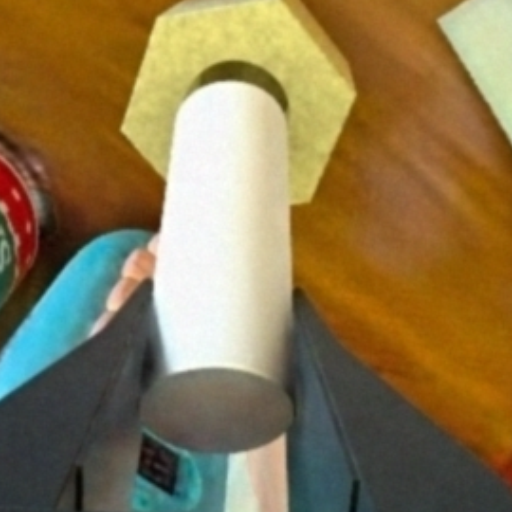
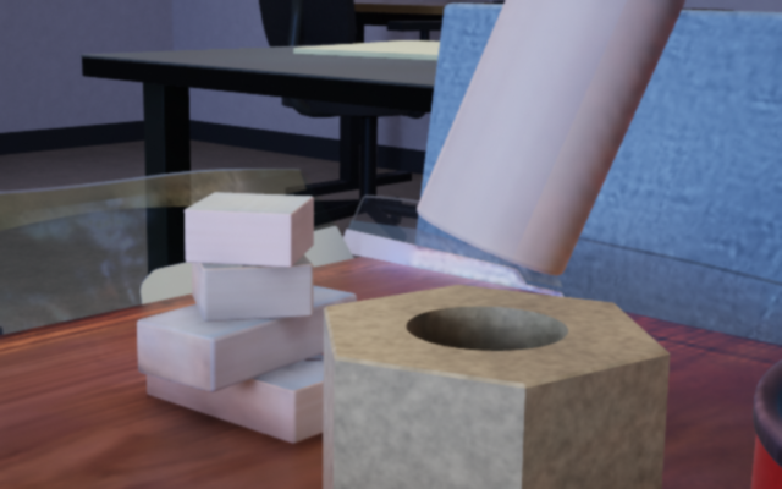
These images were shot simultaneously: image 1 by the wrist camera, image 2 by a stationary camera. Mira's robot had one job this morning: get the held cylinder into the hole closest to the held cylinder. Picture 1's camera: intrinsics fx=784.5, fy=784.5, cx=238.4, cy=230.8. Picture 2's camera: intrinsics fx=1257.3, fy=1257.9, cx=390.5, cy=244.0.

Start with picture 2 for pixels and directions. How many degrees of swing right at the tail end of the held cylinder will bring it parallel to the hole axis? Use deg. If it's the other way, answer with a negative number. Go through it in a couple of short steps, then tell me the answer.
Leading end at [488, 243]
30 mm back along its center line: [553, 96]
If it were straight, that would be at [493, 84]
The difference has a component of 61.0 px right
At about 5.43 px/mm, that's 61.0 / 5.43 = 11.2 mm
Its tail end leans asin(11.2 / 30) = 22° that way, so its leading end points left
Answer: -22
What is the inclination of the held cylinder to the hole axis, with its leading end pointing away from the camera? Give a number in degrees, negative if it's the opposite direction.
-5
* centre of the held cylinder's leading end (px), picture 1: [230, 126]
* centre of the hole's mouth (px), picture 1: [236, 113]
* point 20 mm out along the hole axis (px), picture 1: [229, 131]
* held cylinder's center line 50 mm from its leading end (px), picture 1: [227, 258]
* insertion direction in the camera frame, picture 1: [0.08, -0.37, 0.92]
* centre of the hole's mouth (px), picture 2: [486, 327]
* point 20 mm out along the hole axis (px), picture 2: [490, 224]
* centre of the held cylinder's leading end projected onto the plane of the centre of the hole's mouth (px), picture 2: [485, 327]
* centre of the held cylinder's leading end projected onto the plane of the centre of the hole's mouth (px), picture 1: [236, 112]
